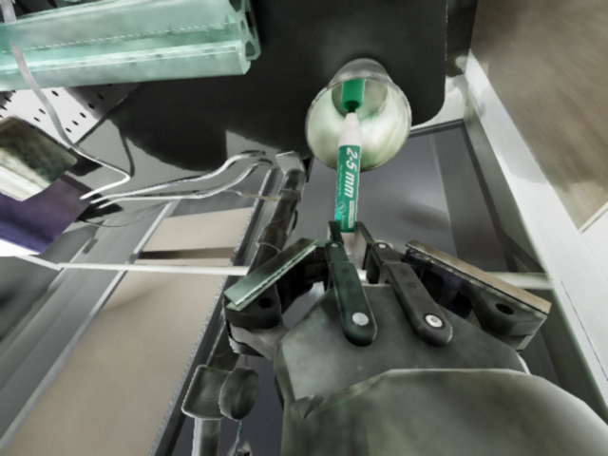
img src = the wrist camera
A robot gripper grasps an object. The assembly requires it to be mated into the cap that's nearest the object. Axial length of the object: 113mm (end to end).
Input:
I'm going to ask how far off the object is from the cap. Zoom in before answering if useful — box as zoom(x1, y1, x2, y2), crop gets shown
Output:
zoom(300, 60, 400, 160)
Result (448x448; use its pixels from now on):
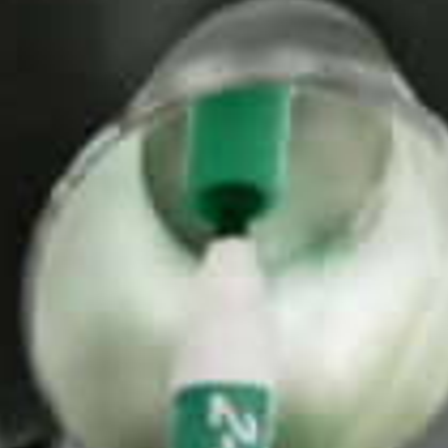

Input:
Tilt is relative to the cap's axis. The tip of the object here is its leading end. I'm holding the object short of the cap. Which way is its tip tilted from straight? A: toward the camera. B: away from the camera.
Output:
A

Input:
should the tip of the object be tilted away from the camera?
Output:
yes
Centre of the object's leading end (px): (229, 205)
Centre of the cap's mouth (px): (230, 202)
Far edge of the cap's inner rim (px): (229, 223)
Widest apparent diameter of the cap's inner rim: 74 px
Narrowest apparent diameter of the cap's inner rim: 42 px
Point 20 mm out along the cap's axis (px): (223, 319)
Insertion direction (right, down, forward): [0.06, -1.00, -0.01]
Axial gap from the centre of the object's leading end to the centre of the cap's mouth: 2.7 mm
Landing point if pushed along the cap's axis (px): (230, 189)
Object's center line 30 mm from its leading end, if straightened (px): (218, 384)
